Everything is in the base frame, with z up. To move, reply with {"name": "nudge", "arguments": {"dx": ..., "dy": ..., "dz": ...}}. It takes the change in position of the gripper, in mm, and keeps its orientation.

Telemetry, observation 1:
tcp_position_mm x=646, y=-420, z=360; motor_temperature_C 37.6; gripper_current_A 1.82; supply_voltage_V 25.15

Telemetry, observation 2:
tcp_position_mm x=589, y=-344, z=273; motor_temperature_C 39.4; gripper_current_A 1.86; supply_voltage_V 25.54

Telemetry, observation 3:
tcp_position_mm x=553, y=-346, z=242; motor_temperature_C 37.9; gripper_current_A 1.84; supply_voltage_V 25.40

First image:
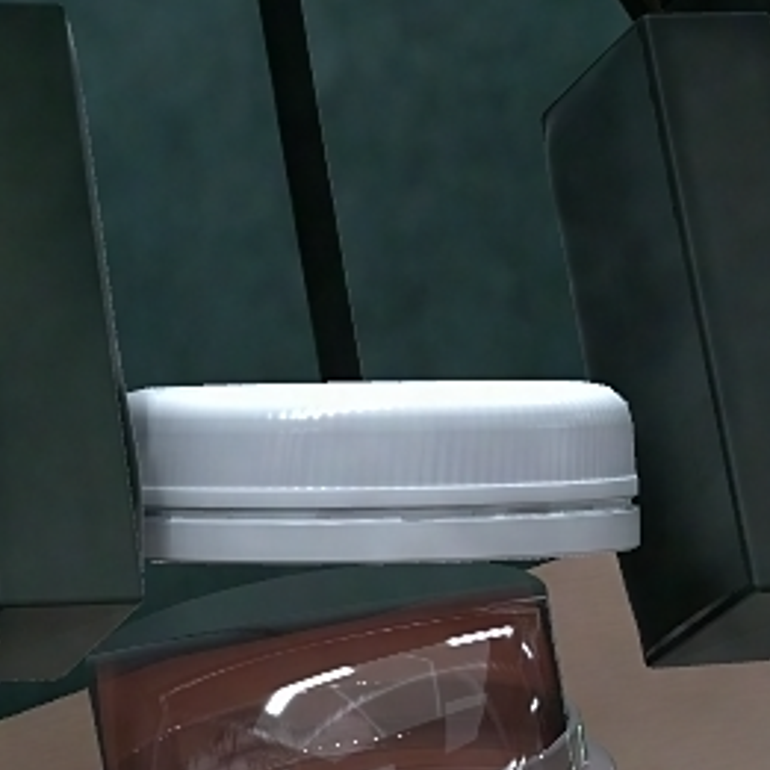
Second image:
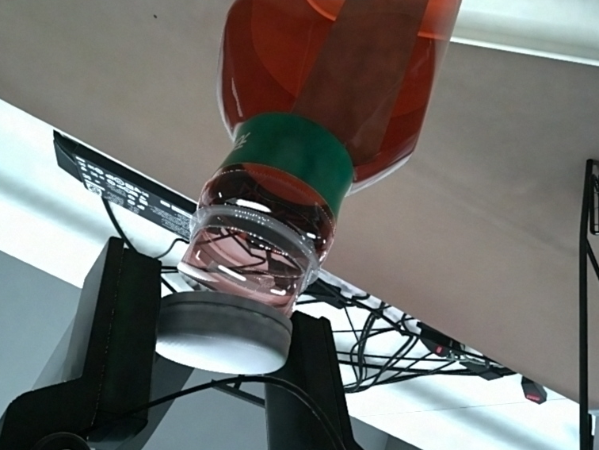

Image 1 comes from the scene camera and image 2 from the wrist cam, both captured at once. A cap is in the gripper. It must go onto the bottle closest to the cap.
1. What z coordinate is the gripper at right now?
242 mm
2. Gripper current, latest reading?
1.84 A
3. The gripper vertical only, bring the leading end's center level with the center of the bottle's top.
{"name": "nudge", "arguments": {"dx": 0, "dy": 0, "dz": -6}}
